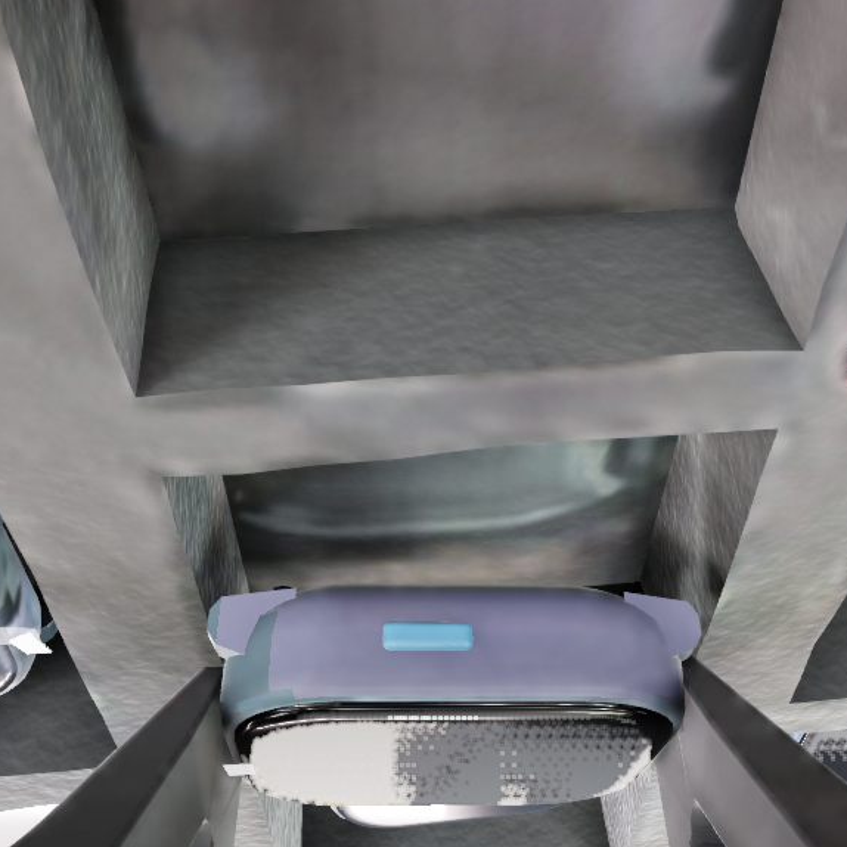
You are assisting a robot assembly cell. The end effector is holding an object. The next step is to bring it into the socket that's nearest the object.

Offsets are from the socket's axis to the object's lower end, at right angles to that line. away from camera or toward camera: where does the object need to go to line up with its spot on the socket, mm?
away from camera, 1.6 mm
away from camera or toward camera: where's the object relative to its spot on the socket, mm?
toward camera, 1.6 mm
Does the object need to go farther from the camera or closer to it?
Farther from the camera, by 1.6 mm.
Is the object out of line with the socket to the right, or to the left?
left
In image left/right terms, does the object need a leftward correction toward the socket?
No
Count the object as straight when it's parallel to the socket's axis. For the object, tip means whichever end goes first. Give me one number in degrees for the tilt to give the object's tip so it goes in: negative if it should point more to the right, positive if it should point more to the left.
+5°
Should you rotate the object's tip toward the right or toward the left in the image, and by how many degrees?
Toward the left, 5°
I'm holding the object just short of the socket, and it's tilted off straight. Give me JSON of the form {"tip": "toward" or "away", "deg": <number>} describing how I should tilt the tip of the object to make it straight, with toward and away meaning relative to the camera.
{"tip": "away", "deg": 8}
